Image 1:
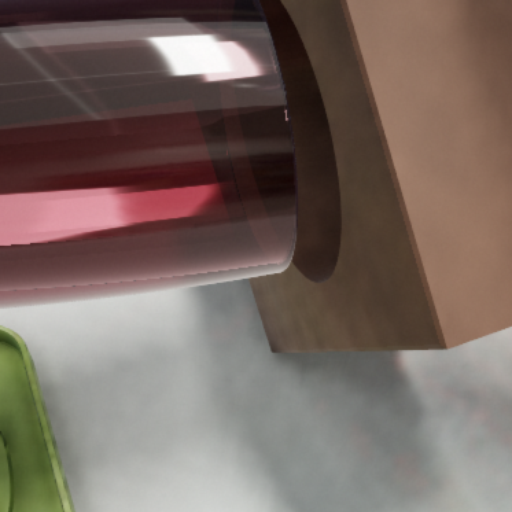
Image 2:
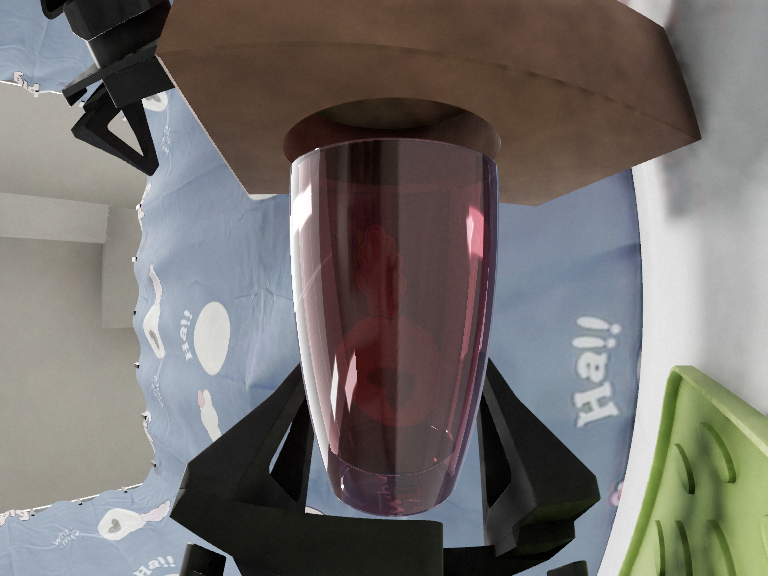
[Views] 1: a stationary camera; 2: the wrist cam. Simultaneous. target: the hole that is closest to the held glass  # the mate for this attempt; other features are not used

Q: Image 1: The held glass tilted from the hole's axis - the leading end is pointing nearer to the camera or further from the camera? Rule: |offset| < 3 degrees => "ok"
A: ok
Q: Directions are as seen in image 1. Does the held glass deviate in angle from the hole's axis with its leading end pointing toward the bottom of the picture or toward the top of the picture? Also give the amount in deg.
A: 5 degrees down
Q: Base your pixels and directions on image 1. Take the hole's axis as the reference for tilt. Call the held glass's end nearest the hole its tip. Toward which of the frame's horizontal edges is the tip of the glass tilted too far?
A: Toward the bottom edge
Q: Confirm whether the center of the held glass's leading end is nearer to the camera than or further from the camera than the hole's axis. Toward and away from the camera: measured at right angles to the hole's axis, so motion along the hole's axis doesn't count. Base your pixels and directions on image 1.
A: Further
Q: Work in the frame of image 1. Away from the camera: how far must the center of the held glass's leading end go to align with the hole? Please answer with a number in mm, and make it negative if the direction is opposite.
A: -2.7
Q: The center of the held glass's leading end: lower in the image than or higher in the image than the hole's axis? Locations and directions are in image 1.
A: Higher
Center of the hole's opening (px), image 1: (280, 142)
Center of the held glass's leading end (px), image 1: (252, 131)
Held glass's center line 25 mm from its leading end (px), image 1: (153, 140)
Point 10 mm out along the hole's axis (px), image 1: (244, 149)
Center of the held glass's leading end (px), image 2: (394, 172)
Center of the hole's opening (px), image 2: (391, 153)
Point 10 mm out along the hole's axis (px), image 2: (392, 178)
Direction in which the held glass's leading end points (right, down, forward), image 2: [0.00, -1.00, -0.06]
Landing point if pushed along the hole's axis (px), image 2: (393, 157)
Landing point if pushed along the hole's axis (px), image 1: (274, 127)
